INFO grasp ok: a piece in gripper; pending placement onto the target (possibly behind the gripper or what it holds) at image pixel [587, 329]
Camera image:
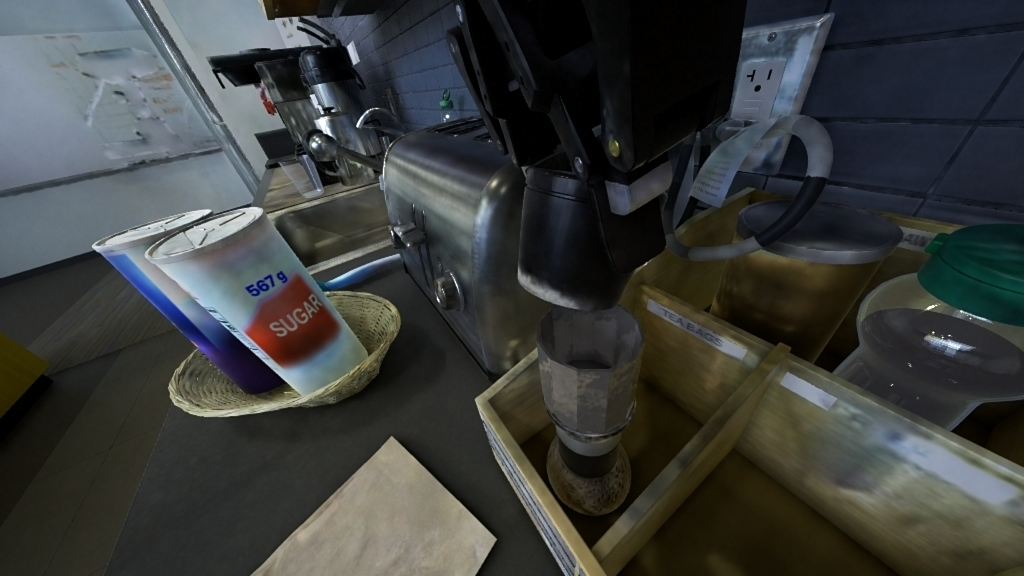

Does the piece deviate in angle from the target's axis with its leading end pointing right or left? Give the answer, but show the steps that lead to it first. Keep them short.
Leading end at (567, 287)
30 mm back along its center line: (583, 228)
If it were straight, that would be at (565, 232)
The difference has a component of 18.6 px right
At about 2.29 px/mm, that's 18.6 / 2.29 = 8.1 mm
Its rear end leans asin(8.1 / 30) = 16° that way, so its leading end points left
Final answer: left
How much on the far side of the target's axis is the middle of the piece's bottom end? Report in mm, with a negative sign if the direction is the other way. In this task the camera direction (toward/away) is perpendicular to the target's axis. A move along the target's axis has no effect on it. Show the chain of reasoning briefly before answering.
Leading end at (567, 287), target at (587, 329)
Gap along the axis ≈ 12.5 mm
Pushed straight on, it lands at (567, 307)
Its miss has a component of 22.3 px away from the camera
Scale that way ≈ 1.37 px/mm
Offset = 22.3 / 1.37 = 16.3 mm
Final answer: 16.3
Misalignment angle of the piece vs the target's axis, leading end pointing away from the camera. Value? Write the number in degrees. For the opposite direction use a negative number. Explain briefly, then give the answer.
If it were straight, the piece would be seen about 53° from end-on
It's seen about 70° from end-on
Its rear end leans 70 - 53 = 17° away from the camera, so its leading end points towards the camera
Final answer: -17
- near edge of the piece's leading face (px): (570, 309)
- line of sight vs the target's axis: 46 degrees
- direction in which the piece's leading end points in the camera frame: [-0.18, 0.91, 0.38]
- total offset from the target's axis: 18.9 mm
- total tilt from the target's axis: 23 degrees
